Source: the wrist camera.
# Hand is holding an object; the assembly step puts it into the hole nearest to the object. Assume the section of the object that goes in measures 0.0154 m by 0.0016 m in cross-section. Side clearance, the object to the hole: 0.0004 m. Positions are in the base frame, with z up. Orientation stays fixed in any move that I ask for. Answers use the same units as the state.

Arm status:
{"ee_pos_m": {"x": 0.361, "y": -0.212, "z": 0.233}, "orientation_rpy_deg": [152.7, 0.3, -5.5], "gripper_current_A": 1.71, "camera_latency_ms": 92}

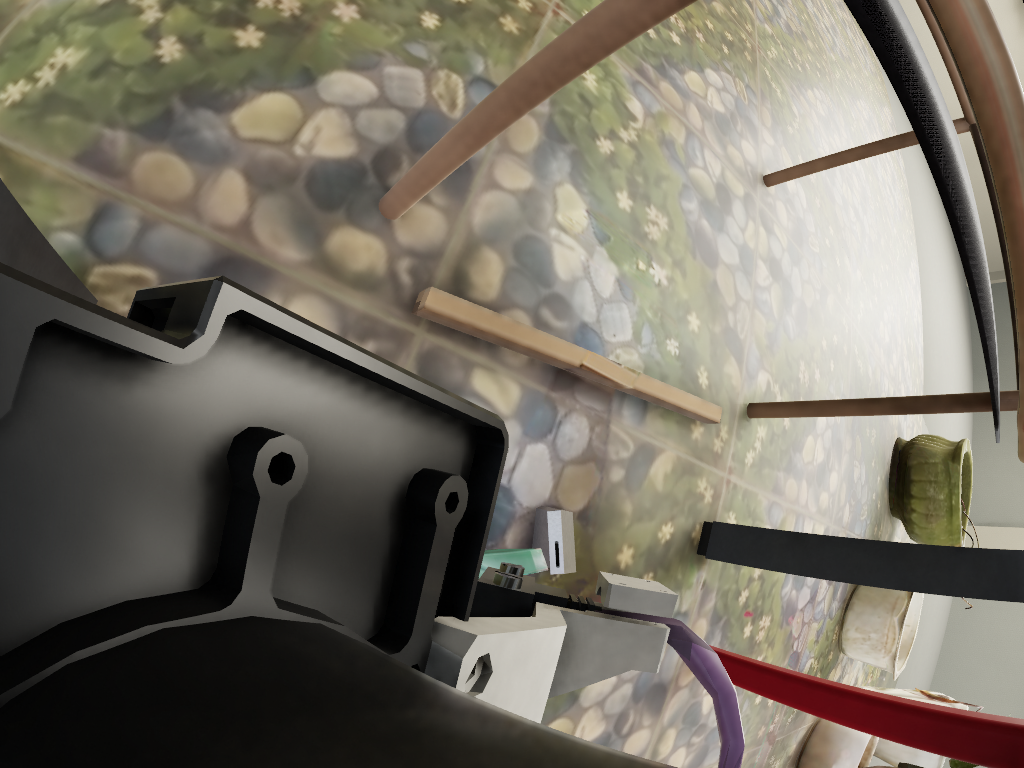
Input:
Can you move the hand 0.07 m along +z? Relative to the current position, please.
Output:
{"x": 0.000, "y": 0.000, "z": 0.070}
